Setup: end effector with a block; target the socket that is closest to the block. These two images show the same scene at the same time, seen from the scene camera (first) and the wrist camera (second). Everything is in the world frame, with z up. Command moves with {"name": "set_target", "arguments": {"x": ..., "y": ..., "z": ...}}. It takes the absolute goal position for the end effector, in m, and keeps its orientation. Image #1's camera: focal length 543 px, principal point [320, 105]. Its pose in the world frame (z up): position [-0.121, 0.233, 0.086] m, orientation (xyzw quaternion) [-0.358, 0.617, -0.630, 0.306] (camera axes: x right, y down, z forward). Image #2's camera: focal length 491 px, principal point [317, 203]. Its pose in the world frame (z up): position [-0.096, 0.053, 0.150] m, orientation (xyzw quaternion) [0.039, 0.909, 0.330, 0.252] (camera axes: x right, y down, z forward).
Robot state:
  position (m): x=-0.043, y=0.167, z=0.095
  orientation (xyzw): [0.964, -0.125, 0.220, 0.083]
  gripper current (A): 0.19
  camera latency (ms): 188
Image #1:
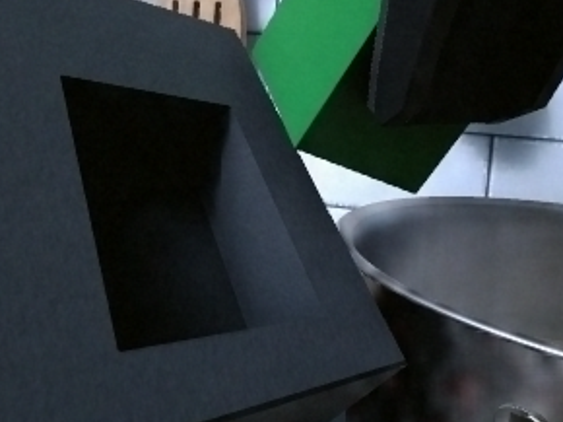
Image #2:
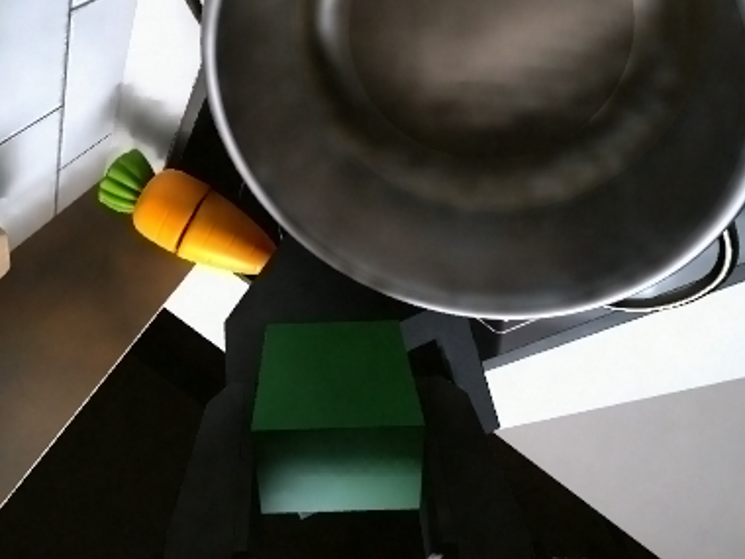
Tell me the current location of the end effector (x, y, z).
x=-0.043, y=0.167, z=0.095
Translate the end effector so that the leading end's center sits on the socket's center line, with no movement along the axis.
{"name": "set_target", "arguments": {"x": -0.059, "y": 0.196, "z": 0.089}}
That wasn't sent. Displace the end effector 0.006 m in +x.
{"name": "set_target", "arguments": {"x": -0.037, "y": 0.167, "z": 0.095}}
